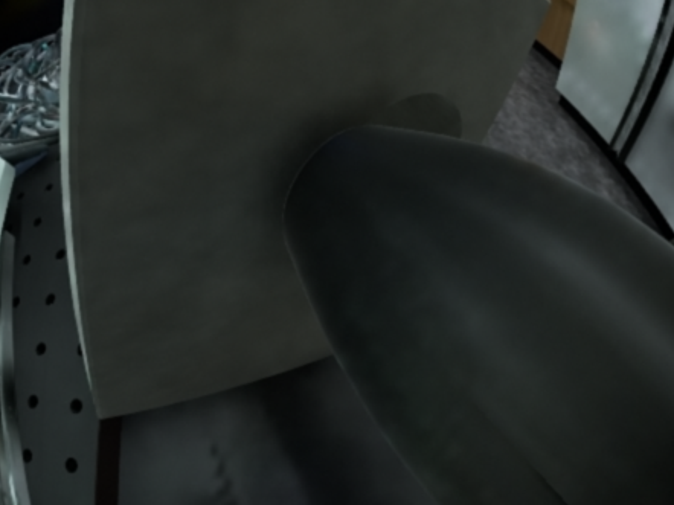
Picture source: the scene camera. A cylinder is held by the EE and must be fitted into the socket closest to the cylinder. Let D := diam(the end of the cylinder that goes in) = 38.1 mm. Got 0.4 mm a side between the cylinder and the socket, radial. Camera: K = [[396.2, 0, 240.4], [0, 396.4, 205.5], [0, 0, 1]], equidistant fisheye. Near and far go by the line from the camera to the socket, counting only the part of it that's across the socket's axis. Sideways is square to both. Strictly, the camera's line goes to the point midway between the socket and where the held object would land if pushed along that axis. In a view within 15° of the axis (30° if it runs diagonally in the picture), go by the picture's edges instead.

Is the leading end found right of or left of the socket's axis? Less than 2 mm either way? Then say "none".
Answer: left

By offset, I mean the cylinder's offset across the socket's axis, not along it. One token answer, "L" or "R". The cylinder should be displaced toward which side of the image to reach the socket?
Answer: R

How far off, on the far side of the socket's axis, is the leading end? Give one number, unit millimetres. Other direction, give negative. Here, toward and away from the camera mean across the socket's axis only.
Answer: -15.5

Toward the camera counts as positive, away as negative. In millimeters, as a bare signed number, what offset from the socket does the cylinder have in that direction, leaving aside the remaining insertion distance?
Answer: 15.5
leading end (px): (342, 193)
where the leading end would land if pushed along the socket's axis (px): (328, 178)
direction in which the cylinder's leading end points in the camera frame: [-0.45, -0.50, 0.74]
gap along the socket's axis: 4.2 mm
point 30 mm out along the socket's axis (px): (494, 291)

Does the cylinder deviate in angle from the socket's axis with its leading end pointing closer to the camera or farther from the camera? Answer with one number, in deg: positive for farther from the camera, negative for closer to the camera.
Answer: 4.7
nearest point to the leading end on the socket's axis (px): (406, 192)
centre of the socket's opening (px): (394, 178)

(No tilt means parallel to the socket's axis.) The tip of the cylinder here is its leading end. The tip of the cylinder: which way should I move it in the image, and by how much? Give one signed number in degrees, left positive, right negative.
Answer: -9.8°

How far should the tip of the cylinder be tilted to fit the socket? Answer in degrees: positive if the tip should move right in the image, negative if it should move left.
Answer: +9.8°
